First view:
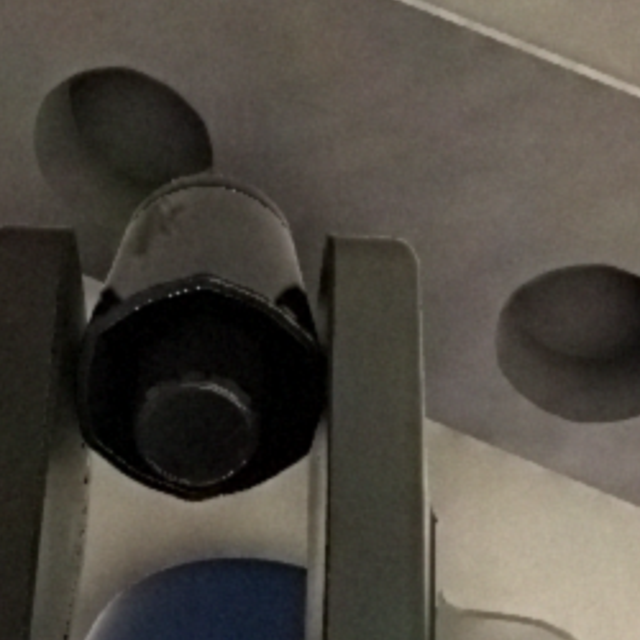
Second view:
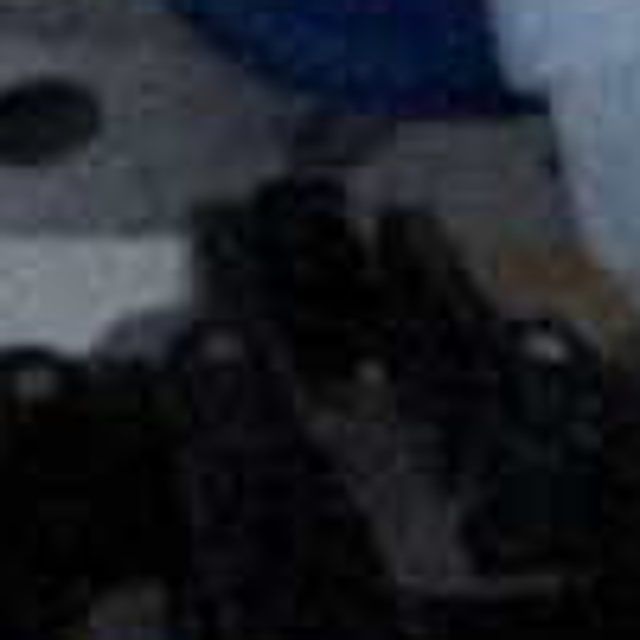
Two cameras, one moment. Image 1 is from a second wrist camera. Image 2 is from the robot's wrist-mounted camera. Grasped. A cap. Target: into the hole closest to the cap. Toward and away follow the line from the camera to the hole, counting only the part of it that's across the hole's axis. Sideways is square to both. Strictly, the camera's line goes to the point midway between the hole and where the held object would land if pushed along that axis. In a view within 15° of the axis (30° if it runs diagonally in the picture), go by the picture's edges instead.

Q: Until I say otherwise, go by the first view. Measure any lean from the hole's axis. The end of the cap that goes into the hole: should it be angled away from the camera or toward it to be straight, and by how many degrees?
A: Toward the camera, 11°

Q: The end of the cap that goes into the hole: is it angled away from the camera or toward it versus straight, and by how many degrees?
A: Away from the camera, 11°

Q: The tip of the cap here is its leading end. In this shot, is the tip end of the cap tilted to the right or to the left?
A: It's tilted to the left.

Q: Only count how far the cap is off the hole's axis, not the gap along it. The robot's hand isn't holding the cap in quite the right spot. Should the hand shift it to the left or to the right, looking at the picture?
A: It should shift it to the left.
